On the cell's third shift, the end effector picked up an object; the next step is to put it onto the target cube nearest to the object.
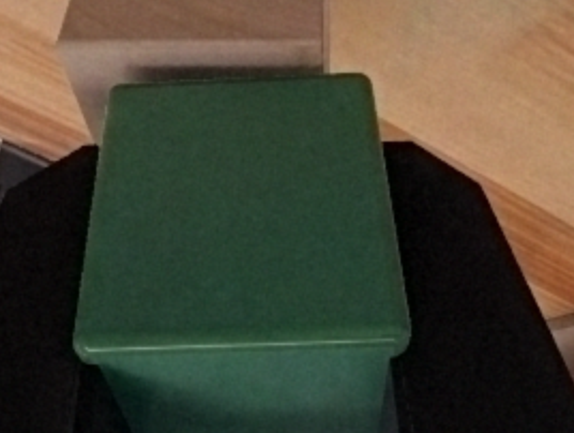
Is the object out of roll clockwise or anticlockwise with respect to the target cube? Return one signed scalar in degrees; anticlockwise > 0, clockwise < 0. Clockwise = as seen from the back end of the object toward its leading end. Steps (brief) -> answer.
Across its leading end, its midline runs from [128, 154] to [366, 143]
Matched to the target cube, that would run from [128, 156] to [366, 141]
So it's rolled about 2° clockwise
=> -2
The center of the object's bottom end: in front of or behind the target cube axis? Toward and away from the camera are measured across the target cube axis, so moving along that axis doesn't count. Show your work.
Leading end at [246, 148], target cube at [202, 123]
Gap along the axis ≈ 1.7 mm
Pushed straight on, it lands at [247, 136]
Its miss has a component of 8.1 px away from the viewer
Scale that way ≈ 4.59 px/mm
Offset = 8.1 / 4.59 = 1.8 mm
=> Behind
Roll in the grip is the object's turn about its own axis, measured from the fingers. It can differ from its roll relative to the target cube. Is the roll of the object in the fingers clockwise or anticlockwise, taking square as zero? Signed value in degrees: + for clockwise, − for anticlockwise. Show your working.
Across its leading end, its midline runs from [128, 154] to [366, 143]
Square in the fingers, that would run from [128, 154] to [366, 143]
So it's rolled about 0°
=> 0
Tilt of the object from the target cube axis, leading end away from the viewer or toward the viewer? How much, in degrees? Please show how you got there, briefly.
Leading end at [246, 148]
20 mm back along its center line: [248, 317]
If it were straight, that would be at [231, 318]
The difference has a component of 2.6 px toward the viewer
At about 3.87 px/mm, that's 2.6 / 3.87 = 0.7 mm
Its back end leans asin(0.7 / 20) = 2° that way, so its leading end points away from the viewer
=> Away, 2°
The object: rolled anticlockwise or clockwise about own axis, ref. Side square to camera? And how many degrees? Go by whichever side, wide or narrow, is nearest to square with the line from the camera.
Anticlockwise, 3°
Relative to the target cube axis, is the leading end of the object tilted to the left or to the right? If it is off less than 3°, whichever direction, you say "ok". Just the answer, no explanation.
Left
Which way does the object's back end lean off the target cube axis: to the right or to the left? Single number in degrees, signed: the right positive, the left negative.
5
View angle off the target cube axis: 57°
